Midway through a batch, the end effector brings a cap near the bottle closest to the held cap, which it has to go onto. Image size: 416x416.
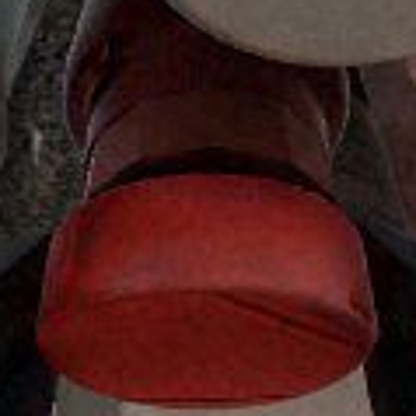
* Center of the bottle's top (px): (210, 242)
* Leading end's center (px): (206, 266)
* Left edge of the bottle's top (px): (79, 241)
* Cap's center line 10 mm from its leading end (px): (207, 325)
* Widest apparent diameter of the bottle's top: 262 px
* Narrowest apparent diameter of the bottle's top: 160 px
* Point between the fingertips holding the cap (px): (206, 264)
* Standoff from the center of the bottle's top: 5 mm
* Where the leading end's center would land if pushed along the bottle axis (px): (206, 242)
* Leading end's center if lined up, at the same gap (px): (210, 265)
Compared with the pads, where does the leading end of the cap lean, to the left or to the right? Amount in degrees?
0°
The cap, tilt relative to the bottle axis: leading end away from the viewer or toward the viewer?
Toward
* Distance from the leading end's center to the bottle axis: 1 mm
